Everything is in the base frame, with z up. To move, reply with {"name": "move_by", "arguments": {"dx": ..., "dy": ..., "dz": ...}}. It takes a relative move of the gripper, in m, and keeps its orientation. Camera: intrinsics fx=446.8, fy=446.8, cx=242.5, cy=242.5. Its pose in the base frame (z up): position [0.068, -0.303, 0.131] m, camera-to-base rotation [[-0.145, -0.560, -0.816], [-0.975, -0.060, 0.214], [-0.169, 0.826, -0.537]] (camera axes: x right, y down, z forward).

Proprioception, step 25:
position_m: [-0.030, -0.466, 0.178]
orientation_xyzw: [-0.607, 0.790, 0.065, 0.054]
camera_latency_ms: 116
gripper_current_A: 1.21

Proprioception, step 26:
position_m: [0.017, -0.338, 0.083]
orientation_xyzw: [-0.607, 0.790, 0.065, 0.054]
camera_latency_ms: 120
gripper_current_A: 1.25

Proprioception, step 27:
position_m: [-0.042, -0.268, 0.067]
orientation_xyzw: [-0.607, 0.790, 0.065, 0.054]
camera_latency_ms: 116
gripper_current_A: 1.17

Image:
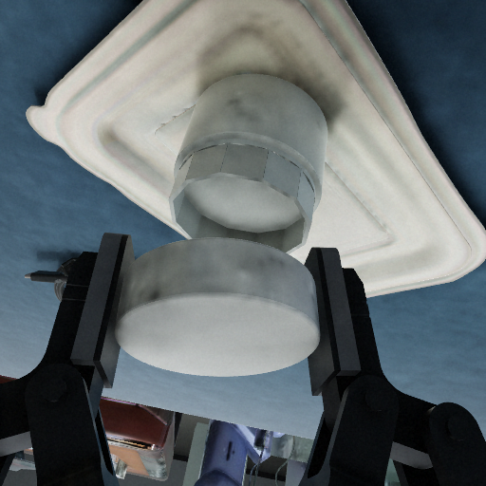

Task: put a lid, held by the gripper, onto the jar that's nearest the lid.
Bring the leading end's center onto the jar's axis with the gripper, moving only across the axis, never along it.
{"name": "move_by", "arguments": {"dx": -0.005, "dy": 0.000, "dz": 0.000}}
